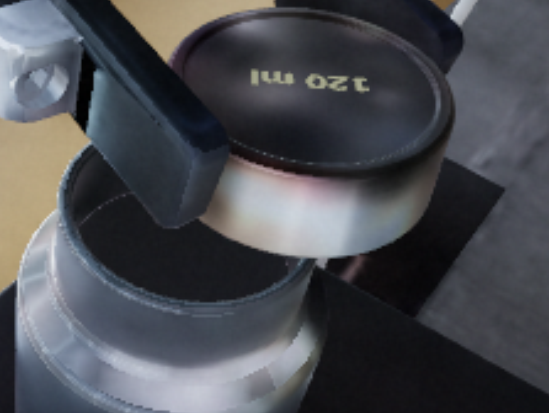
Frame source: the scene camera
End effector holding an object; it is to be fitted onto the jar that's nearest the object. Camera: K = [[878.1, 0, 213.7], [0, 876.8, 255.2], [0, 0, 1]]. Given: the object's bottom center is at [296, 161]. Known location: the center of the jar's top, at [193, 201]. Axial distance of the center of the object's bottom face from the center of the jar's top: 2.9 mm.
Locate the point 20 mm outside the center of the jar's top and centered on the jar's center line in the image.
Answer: [212, 104]
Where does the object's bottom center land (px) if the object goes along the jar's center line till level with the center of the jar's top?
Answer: [292, 173]
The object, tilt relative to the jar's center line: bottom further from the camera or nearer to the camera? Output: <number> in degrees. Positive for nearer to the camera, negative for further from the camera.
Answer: 1
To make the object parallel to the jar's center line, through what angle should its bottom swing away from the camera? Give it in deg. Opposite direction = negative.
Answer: 1
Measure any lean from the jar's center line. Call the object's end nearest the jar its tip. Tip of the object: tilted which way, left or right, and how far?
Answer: 6° to the right
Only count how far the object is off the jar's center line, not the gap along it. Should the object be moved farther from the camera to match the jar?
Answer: No
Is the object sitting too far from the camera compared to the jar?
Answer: Yes
